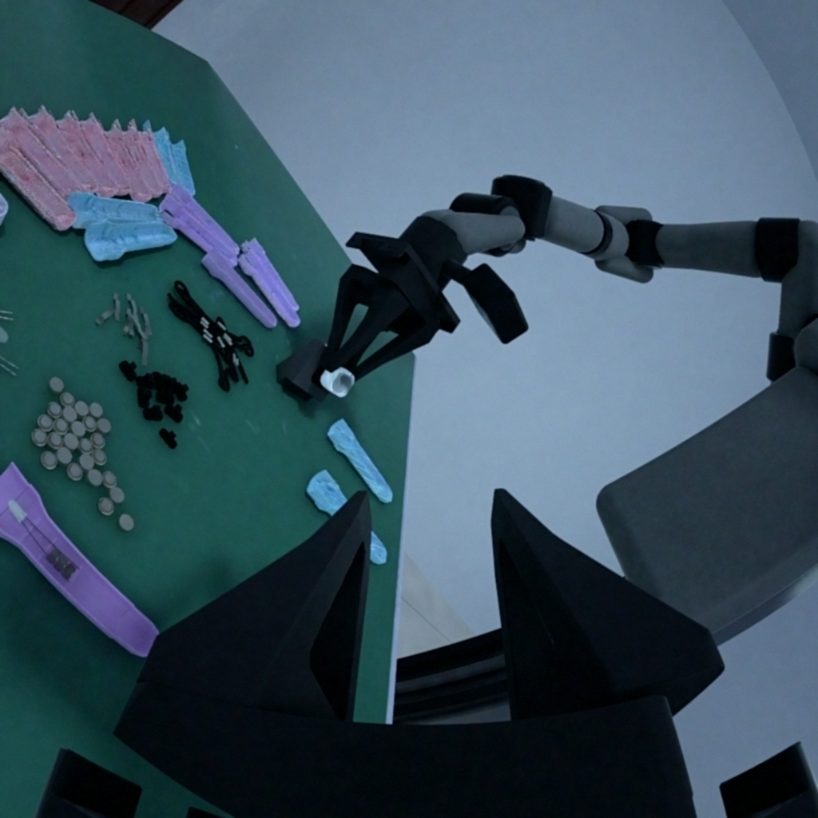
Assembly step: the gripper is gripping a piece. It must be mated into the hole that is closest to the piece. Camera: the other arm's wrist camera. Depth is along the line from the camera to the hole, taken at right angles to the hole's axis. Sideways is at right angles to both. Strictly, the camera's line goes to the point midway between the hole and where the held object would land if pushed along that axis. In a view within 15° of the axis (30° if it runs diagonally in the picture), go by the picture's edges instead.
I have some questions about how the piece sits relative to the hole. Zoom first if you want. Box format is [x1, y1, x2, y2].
[280, 330, 380, 430]
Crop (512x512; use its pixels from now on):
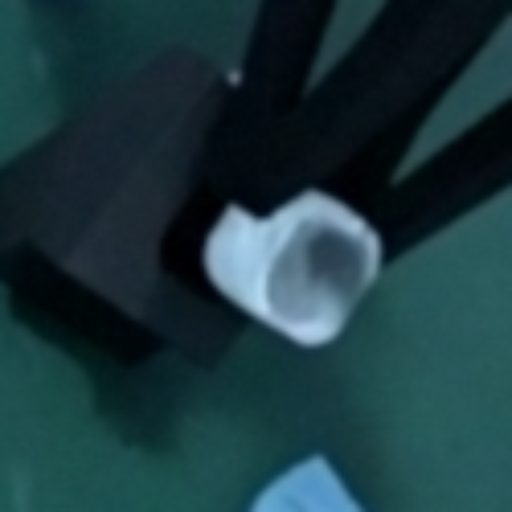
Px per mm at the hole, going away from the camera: 4.9
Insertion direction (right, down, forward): [-0.63, -0.45, 0.63]
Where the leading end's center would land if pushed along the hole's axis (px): [220, 212]
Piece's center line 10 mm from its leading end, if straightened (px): [288, 266]
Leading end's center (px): [255, 239]
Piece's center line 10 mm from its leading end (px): [293, 259]

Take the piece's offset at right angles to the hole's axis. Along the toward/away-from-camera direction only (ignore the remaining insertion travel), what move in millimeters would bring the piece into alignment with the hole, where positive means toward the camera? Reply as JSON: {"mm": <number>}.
{"mm": -3}

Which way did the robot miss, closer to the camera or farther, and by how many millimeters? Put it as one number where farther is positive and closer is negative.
-3 mm
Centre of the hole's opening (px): [223, 236]
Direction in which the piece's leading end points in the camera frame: [-0.71, -0.34, 0.62]

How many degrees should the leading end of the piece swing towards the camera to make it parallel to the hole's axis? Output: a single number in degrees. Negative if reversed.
0
